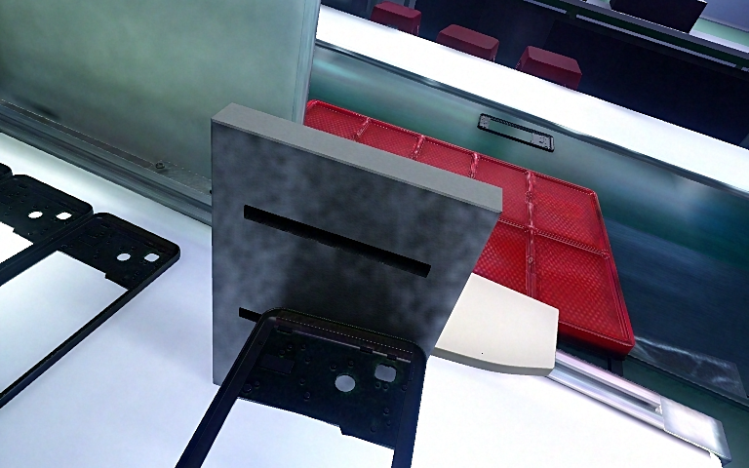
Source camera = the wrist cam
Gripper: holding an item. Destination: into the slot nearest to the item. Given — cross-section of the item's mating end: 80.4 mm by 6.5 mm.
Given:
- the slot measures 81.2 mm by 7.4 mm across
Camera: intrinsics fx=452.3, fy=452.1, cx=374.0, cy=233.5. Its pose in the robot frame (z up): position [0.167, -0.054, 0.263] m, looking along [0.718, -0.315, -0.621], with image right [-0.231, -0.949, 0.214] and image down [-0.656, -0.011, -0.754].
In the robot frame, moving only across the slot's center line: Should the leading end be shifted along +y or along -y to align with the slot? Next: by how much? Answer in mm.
+y, 13 mm
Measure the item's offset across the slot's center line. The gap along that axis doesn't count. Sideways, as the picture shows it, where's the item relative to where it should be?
Too far right
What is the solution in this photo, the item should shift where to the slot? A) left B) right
A
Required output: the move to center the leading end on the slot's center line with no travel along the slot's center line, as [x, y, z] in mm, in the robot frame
[6.5, 12.8, -15.5]
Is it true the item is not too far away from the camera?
Yes
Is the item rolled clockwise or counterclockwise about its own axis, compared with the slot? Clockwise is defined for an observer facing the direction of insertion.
counterclockwise
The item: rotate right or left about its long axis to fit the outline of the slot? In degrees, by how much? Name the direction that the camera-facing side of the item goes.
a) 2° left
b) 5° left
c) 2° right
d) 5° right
d
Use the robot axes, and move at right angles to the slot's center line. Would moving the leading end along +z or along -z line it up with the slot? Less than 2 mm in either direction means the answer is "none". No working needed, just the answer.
-z
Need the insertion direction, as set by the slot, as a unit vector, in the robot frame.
[0.89, -0.45, 0.00]
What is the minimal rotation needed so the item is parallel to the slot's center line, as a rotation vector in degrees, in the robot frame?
[0, 0, -1]
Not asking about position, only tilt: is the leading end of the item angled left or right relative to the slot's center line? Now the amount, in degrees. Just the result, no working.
left, 1°
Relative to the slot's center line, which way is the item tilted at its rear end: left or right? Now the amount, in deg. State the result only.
right, 1°
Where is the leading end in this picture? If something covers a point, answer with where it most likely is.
(346, 327)
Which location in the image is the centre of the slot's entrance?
(314, 337)
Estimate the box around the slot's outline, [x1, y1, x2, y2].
[238, 307, 392, 367]
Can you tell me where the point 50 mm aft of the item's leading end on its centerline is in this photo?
(313, 422)
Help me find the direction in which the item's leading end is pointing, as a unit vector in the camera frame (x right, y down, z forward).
[0.21, -0.58, 0.78]
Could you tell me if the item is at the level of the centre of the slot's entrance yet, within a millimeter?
yes
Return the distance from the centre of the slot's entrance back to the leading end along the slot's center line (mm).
0 mm
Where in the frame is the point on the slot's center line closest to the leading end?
(314, 337)
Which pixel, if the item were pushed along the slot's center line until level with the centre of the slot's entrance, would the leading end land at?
(346, 326)
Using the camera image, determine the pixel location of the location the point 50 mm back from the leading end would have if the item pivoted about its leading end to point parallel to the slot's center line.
(312, 421)
